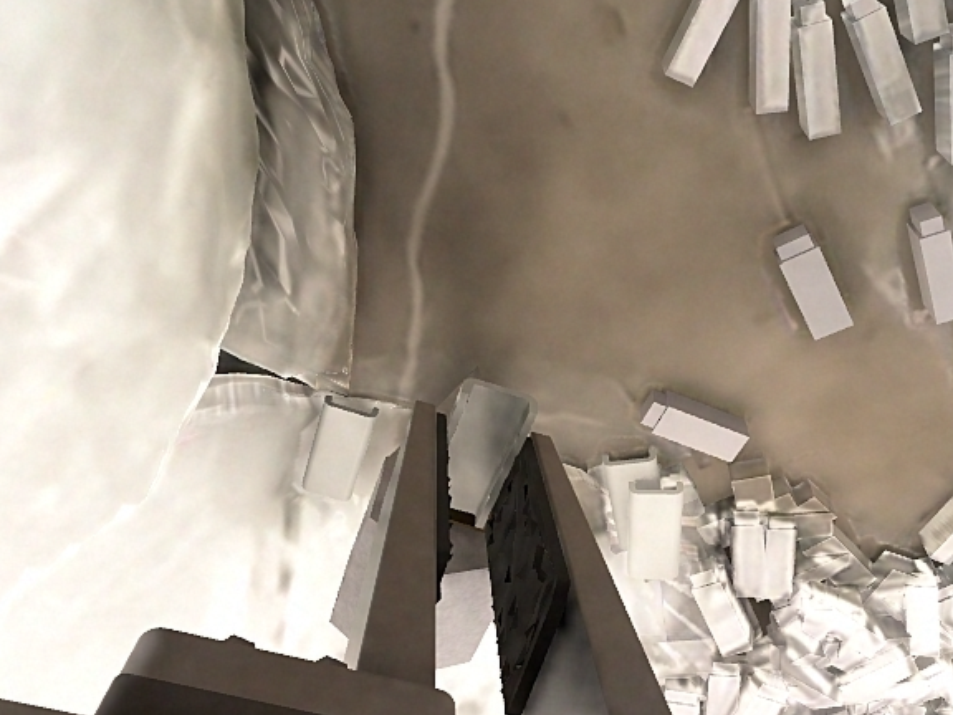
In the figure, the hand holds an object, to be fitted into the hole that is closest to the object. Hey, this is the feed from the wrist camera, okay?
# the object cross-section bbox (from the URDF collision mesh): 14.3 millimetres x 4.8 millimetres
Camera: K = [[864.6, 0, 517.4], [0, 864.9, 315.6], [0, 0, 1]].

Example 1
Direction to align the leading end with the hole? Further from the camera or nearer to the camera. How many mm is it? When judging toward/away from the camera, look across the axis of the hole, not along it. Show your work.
Leading end at (449, 510), hole at (451, 507)
Gap along the axis ≈ 2.8 mm
Pushed straight in, it lands at (445, 520)
Its miss has a component of 14.0 px nearer to the camera
Scale that way ≈ 3.54 px/mm
Offset = 14.0 / 3.54 = 4.0 mm
=> further, 4.0 mm

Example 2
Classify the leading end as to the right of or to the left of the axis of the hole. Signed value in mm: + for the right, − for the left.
-0.2

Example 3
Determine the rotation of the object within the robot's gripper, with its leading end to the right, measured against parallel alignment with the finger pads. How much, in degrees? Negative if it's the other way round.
0

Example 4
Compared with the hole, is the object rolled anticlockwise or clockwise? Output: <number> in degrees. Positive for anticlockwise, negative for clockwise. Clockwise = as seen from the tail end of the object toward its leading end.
3

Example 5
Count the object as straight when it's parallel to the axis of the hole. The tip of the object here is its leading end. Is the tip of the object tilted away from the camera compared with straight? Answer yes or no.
yes
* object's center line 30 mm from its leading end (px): (497, 400)
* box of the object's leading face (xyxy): [414, 495, 483, 528]
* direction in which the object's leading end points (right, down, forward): [-0.33, 0.78, 0.53]
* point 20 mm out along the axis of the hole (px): (482, 436)
